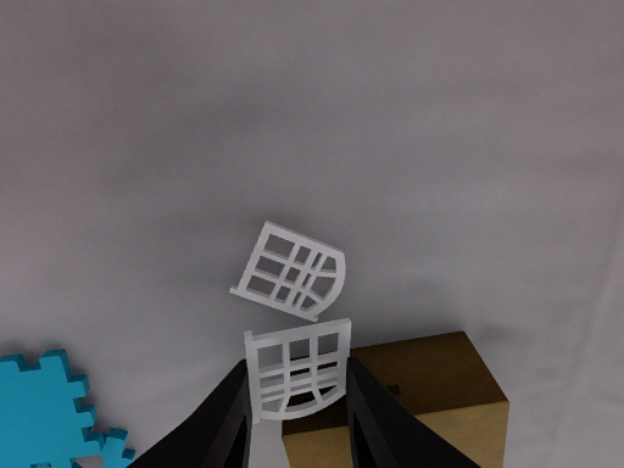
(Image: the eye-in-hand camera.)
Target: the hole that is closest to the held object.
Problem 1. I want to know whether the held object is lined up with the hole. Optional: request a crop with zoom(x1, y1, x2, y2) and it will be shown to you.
zoom(140, 98, 510, 468)
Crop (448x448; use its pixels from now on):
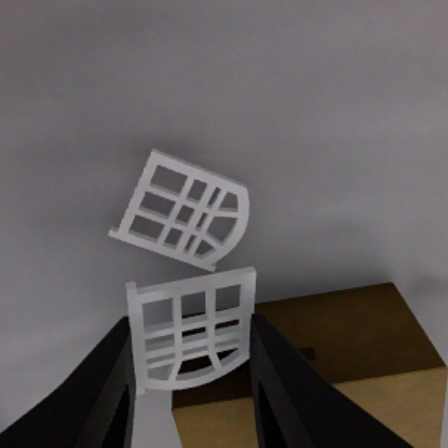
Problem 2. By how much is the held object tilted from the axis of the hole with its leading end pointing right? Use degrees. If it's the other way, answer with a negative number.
-10
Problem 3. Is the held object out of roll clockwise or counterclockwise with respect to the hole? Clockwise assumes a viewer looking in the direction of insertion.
counterclockwise
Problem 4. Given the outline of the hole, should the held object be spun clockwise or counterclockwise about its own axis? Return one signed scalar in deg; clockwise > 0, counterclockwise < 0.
14
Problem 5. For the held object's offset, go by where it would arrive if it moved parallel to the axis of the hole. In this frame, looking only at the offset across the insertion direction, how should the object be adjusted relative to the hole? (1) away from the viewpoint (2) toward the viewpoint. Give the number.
1
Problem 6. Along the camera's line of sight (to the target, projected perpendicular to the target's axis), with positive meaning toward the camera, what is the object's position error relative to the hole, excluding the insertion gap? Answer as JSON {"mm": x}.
{"mm": 4.4}
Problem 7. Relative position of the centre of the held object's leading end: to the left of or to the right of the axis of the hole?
left
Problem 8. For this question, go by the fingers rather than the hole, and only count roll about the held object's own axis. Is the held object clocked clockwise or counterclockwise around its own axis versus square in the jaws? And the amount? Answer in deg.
15° counterclockwise
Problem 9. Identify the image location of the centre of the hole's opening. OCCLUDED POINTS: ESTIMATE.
(256, 361)
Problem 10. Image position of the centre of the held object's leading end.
(194, 383)
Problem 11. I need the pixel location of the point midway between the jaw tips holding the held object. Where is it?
(193, 335)
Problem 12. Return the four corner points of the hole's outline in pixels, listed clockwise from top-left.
(198, 364), (312, 346), (317, 358), (199, 377)
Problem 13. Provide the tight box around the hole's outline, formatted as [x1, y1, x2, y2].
[198, 346, 317, 377]
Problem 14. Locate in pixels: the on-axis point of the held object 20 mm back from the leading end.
(193, 323)
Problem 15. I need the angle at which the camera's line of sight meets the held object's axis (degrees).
39
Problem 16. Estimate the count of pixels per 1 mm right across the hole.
3.7
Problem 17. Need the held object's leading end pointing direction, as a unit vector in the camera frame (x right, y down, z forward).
[0.00, 0.91, 0.42]
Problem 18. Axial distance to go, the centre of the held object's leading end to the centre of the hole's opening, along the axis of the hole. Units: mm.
2.9 mm
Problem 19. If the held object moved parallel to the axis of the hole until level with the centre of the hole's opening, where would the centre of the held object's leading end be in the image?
(196, 390)
